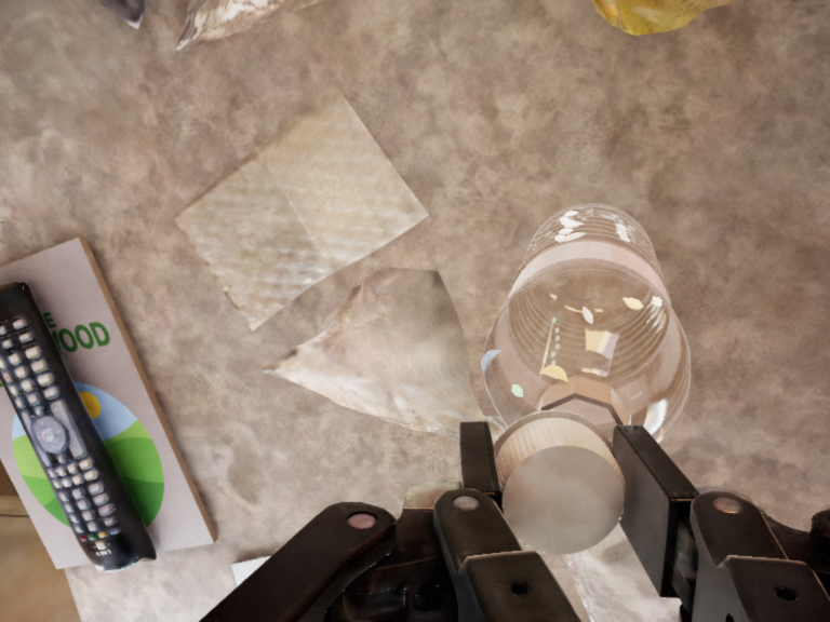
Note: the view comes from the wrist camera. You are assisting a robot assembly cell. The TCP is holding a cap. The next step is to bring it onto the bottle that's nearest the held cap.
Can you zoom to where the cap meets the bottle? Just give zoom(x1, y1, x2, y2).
zoom(440, 310, 700, 570)
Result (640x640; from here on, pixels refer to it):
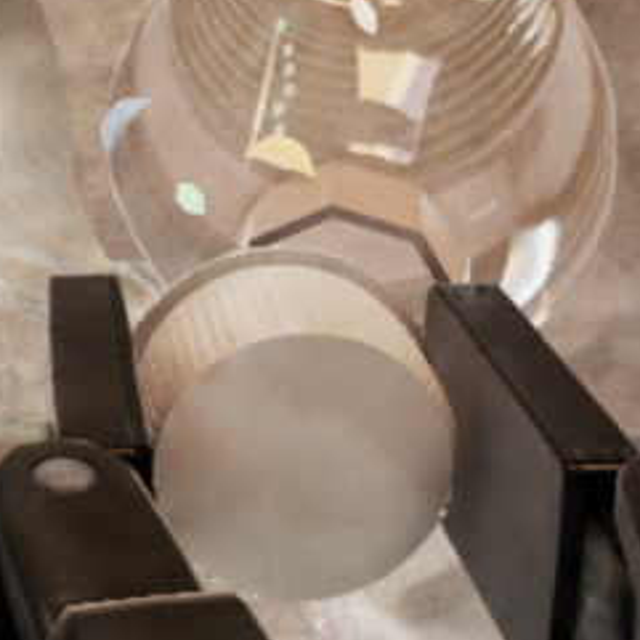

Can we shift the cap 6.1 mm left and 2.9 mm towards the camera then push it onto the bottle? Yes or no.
No. That move goes the wrong way. Tilt the cap's back end 13.1 deg left and 4.5 deg away from the camera, pivoting on its leading end. Move the cap 6.1 mm right and 2.9 mm towards the camera. Then push it straight on.

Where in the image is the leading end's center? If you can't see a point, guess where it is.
(273, 389)

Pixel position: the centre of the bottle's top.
(343, 312)

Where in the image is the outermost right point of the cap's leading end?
(428, 395)

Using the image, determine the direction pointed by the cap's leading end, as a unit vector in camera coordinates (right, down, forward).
[0.02, -0.24, 0.97]

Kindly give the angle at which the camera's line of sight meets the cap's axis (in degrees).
28.5 deg

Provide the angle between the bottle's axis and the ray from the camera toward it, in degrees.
27.8 deg

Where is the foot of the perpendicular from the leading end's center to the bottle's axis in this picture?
(339, 372)

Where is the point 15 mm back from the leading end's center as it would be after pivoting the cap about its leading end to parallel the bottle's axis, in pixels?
(262, 474)

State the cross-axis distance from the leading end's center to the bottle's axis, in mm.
6.8 mm
